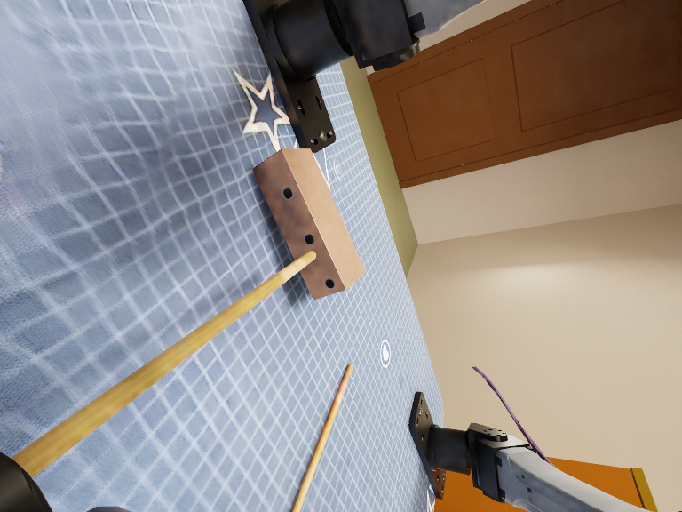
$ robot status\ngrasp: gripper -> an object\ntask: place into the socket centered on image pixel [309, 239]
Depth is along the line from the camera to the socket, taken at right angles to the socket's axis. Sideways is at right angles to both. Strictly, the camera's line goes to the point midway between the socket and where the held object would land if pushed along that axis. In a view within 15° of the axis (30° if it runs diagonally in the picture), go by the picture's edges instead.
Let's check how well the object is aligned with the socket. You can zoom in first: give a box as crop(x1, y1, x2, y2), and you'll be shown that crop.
crop(260, 180, 360, 280)
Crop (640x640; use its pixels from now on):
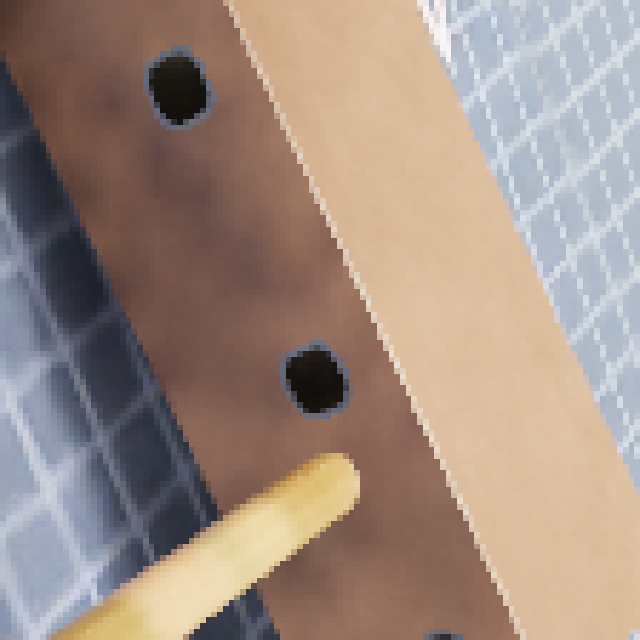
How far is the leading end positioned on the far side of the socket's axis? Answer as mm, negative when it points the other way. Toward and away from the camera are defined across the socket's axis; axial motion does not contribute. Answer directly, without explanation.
-11.0
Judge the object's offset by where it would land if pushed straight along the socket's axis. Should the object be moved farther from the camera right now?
Yes
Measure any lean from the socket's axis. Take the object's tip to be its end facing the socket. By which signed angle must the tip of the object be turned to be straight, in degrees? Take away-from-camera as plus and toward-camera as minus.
-9.8°
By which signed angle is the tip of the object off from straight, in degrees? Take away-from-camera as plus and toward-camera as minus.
+9.8°
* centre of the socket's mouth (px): (315, 381)
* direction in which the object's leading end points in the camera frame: [0.27, -0.26, 0.93]
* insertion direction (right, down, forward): [0.43, -0.29, 0.85]
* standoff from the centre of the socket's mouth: 20.8 mm
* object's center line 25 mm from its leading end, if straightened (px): (213, 545)
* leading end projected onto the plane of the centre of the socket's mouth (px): (423, 430)
